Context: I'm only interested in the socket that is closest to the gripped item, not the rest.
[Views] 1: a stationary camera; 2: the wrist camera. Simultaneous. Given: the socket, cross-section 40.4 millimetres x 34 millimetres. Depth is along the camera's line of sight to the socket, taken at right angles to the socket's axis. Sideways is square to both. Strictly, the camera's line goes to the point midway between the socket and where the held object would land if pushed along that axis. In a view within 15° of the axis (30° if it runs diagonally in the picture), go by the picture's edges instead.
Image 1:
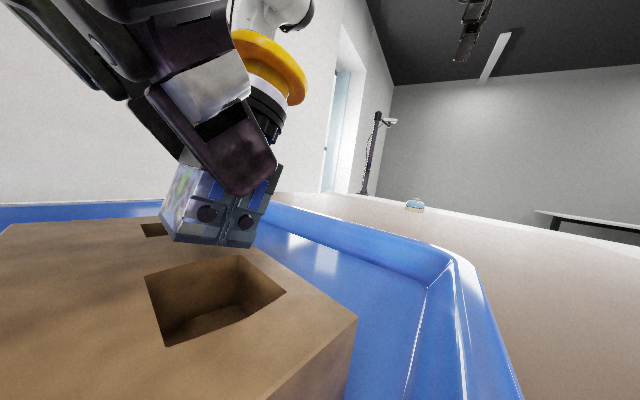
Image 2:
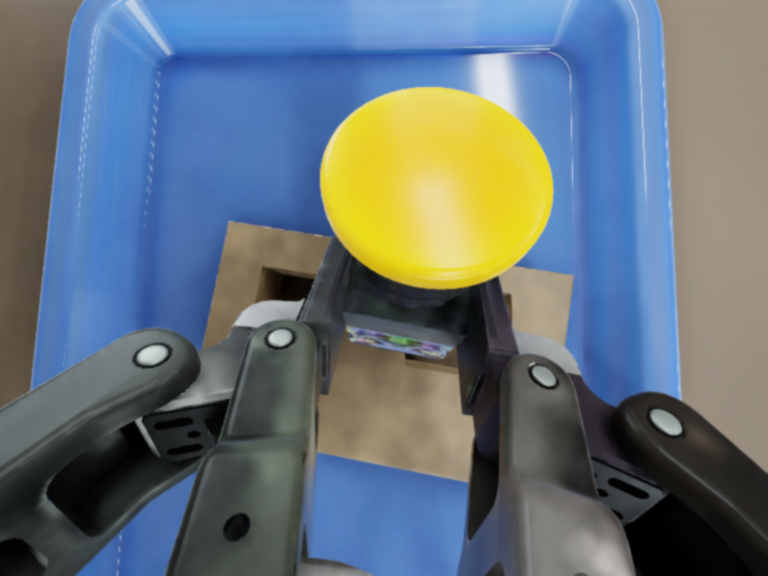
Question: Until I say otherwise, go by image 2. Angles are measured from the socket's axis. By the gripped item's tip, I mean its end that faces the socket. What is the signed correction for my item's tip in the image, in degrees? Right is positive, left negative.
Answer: 4°

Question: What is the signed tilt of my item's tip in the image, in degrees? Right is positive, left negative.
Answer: -4°

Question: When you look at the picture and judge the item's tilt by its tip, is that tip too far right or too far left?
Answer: The tip is too far left.

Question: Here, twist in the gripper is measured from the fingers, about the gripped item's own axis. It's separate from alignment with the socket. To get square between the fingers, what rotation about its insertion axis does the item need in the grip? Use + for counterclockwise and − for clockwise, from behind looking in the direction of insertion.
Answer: 3°

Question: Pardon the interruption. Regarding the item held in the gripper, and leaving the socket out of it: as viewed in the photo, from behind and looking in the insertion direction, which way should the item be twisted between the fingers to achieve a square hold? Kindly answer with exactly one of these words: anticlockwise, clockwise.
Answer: anticlockwise

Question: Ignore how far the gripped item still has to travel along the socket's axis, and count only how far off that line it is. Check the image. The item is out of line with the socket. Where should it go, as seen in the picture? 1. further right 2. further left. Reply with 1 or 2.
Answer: 1

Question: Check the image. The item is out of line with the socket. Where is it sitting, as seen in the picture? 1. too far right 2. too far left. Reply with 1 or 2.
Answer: 2

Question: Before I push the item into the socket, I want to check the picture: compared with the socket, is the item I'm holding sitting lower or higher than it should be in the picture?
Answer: higher

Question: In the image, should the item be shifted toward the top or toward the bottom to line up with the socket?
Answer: Toward the bottom

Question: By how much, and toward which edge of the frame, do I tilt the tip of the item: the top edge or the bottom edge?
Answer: 16° toward the top edge
